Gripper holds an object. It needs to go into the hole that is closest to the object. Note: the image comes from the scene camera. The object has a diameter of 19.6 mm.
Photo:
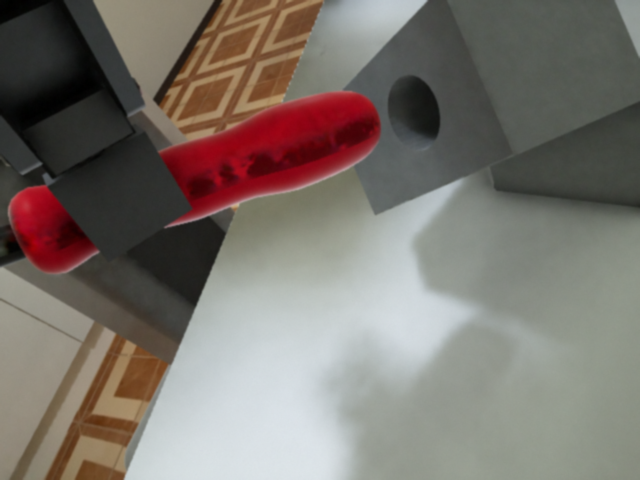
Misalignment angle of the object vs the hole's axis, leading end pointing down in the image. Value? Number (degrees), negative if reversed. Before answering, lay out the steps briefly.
Leading end at x=369, y=119
50 mm back along its center line: x=180, y=184
If it were straight, that would be at x=180, y=180
The difference has a component of 3.7 px down in the image
At about 4.91 px/mm, that's 3.7 / 4.91 = 0.8 mm
Its tail end leans asin(0.8 / 50) = 1° that way, so its leading end points up in the image
Answer: -1
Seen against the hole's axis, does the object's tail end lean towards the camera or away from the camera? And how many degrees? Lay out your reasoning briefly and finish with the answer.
Leading end at x=369, y=119
50 mm back along its center line: x=180, y=184
If it were straight, that would be at x=180, y=180
The difference has a component of 1.0 px away from the camera
At about 1.07 px/mm, that's 1.0 / 1.07 = 0.9 mm
Its tail end leans asin(0.9 / 50) = 1° that way, so its leading end points towards the camera
Answer: away, 1°
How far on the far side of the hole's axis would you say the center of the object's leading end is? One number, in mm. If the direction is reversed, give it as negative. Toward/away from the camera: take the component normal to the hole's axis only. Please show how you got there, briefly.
Leading end at x=369, y=119, hole at x=412, y=113
Gap along the axis ≈ 15.2 mm
Pushed straight in, it lands at x=414, y=105
Its miss has a component of 4.6 px towards the camera
Scale that way ≈ 2.53 px/mm
Offset = 4.6 / 2.53 = 1.8 mm
Answer: -1.8
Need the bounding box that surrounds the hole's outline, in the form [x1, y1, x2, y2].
[387, 75, 440, 150]
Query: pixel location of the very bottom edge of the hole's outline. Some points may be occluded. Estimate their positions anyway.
x=422, y=150
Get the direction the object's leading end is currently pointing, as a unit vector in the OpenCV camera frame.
[0.83, -0.37, 0.41]
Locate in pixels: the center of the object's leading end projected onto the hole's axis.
x=368, y=128
